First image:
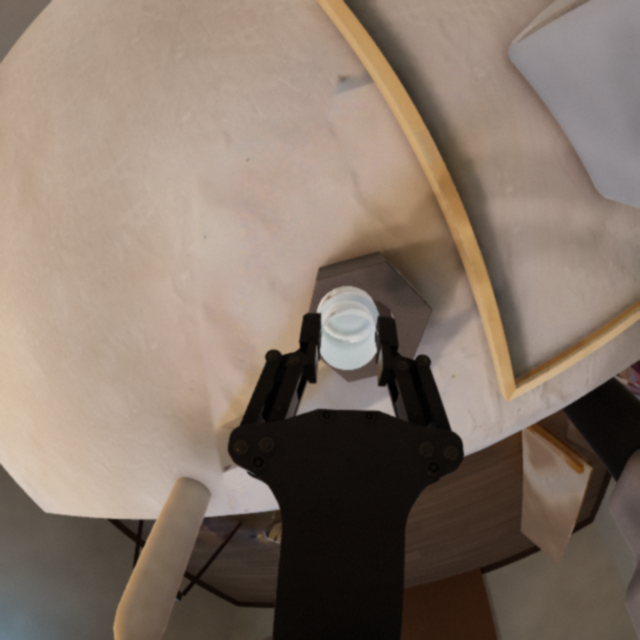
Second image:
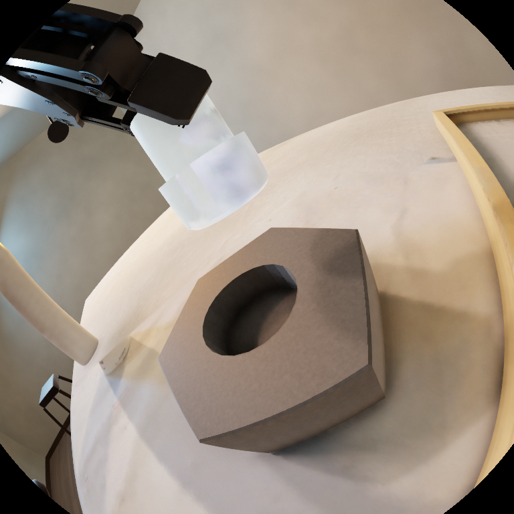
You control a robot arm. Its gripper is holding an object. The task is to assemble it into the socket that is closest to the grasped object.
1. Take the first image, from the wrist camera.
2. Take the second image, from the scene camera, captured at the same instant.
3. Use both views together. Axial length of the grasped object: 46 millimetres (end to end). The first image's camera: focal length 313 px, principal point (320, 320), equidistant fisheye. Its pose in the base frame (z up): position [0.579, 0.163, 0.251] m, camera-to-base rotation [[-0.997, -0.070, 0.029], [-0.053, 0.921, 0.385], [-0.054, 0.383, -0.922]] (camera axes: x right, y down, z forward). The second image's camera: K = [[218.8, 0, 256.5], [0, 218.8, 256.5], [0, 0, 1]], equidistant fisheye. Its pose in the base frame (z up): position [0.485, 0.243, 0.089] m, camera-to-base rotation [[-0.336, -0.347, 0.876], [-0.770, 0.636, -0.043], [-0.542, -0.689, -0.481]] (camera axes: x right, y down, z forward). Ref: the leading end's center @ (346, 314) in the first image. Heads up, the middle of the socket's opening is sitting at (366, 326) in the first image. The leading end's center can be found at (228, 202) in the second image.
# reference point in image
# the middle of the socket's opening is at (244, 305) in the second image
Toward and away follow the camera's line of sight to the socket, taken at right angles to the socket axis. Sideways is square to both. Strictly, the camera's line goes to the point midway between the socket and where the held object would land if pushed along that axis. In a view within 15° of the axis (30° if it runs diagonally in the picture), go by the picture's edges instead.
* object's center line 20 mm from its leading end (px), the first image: (347, 326)
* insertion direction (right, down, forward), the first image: [0.05, -0.38, 0.92]
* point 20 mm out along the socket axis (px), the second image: (210, 270)
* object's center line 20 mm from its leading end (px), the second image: (199, 160)
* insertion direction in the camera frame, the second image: [0.54, 0.69, 0.48]
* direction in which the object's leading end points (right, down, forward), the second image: [0.51, 0.73, 0.47]
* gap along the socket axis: 29.7 mm
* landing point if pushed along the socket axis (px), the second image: (268, 255)
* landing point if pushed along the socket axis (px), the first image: (345, 299)
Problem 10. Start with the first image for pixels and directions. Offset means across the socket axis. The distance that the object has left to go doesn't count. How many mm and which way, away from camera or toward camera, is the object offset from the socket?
23.6 mm toward the camera.
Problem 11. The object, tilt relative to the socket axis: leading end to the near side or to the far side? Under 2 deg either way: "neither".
far side
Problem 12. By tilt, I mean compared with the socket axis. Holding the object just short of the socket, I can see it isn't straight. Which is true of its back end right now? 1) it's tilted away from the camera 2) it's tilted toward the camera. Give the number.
2
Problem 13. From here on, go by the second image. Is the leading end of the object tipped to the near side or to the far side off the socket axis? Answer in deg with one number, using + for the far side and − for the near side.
-1
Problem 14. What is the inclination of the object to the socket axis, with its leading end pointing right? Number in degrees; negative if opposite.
-3
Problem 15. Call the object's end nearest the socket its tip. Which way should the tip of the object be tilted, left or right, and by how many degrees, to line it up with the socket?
Right, 3 degrees
